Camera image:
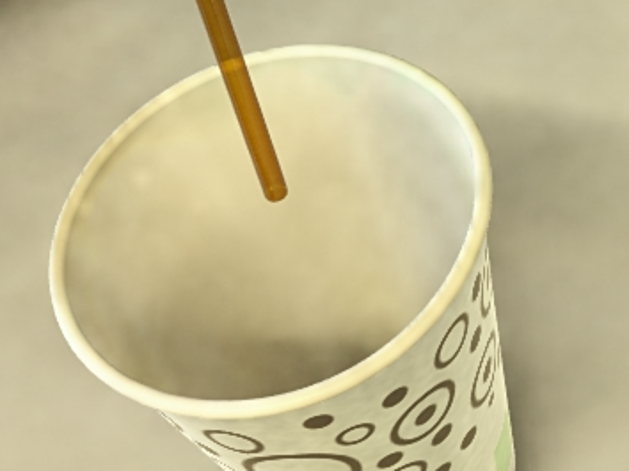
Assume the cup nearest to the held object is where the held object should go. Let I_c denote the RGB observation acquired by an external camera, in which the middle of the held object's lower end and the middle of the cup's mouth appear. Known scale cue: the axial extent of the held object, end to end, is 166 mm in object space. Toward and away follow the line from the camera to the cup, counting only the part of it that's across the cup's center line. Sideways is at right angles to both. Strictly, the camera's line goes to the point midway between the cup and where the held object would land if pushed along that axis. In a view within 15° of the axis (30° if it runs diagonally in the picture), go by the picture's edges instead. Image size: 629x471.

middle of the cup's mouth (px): (266, 208)
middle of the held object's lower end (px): (277, 195)
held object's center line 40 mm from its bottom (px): (222, 38)
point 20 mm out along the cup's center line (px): (234, 145)
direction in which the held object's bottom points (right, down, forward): [0.17, 0.75, 0.64]
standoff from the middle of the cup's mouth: 6 mm
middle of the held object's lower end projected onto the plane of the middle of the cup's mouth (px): (285, 212)
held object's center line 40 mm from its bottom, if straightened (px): (210, 58)
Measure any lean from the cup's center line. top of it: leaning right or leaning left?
right
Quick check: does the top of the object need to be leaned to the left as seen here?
Yes.
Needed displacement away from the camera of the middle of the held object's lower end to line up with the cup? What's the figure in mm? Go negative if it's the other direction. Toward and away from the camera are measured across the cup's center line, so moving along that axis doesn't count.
3
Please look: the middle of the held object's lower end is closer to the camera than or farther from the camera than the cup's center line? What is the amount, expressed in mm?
closer, 3 mm
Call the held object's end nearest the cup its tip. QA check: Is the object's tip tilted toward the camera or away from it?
The tip is tilted 5° toward the camera.
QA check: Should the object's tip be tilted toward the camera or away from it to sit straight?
The tip should be tilted 5° away from the camera.
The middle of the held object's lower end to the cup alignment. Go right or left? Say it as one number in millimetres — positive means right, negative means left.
-3
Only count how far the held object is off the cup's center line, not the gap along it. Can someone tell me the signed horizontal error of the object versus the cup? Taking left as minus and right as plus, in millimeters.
+3 mm
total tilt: 7°
